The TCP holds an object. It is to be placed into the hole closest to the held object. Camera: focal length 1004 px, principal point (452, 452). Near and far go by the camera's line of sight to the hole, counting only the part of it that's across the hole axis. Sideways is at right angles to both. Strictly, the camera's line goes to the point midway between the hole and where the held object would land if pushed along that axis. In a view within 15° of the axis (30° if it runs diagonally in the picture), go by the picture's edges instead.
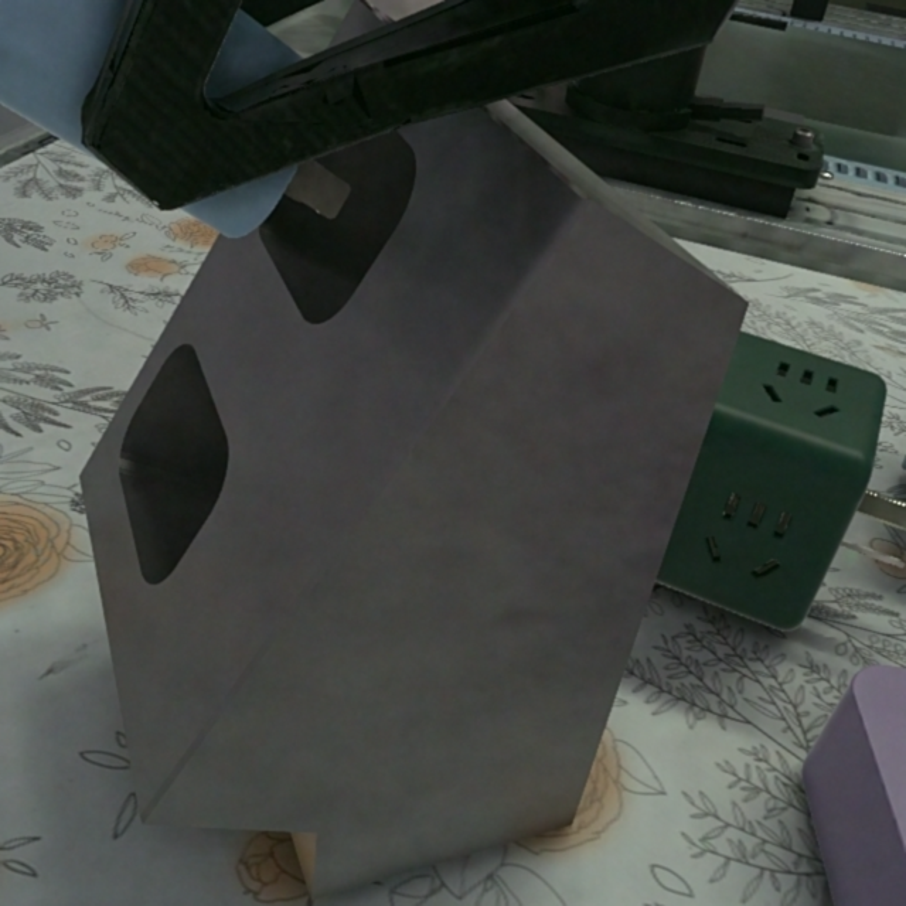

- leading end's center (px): (325, 195)
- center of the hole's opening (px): (328, 197)
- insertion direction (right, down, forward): [0.74, 0.27, 0.62]
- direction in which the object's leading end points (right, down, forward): [0.68, 0.35, 0.64]
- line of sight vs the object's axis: 64 degrees
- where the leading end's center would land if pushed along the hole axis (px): (328, 197)
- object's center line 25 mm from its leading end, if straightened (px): (189, 124)
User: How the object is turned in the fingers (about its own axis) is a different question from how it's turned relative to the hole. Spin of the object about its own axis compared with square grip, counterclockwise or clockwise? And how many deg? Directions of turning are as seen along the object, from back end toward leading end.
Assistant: counterclockwise, 13 degrees
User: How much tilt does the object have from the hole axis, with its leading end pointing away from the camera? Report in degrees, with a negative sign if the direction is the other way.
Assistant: 1
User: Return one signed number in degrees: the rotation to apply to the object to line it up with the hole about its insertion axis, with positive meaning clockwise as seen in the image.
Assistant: 14
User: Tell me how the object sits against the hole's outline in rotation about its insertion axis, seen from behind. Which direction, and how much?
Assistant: Counterclockwise, 14 degrees
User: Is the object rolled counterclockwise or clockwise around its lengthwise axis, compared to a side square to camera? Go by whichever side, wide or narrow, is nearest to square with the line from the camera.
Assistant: counterclockwise
